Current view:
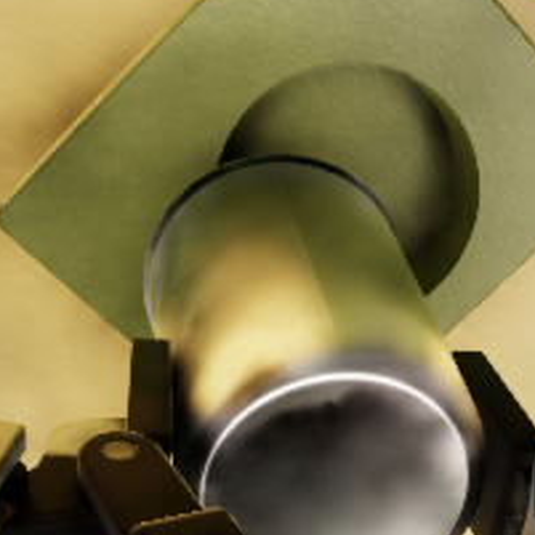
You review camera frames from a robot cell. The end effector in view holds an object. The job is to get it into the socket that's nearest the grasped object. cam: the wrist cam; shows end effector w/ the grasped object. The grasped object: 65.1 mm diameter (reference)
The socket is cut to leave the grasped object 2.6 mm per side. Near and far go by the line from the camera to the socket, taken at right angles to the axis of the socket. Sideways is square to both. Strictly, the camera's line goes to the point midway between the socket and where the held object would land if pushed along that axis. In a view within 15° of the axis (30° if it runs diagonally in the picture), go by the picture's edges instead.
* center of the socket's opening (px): (350, 198)
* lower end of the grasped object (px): (275, 282)
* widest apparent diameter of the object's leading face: 262 px
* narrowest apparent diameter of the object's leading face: 242 px
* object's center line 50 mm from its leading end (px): (303, 376)
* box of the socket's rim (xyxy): [213, 61, 479, 326]
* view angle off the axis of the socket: 19°
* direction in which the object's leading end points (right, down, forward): [0.03, -0.38, 0.92]
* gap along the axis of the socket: 12.8 mm
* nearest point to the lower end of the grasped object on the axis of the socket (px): (360, 212)
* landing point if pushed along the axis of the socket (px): (270, 265)
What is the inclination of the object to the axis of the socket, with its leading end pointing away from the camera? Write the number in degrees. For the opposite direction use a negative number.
-1
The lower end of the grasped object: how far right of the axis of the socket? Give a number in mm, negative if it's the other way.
-26.2
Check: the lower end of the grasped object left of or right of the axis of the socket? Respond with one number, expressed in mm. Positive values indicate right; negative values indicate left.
-26.2
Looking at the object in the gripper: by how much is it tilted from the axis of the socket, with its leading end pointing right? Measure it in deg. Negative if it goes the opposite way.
+1
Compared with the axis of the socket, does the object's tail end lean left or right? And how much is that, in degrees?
left, 1°
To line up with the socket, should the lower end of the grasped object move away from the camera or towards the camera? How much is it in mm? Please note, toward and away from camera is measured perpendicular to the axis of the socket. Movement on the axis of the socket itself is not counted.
towards, 6.3 mm
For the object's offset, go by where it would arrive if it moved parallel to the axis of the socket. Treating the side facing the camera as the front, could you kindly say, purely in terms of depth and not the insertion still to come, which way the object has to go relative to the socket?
Toward the front
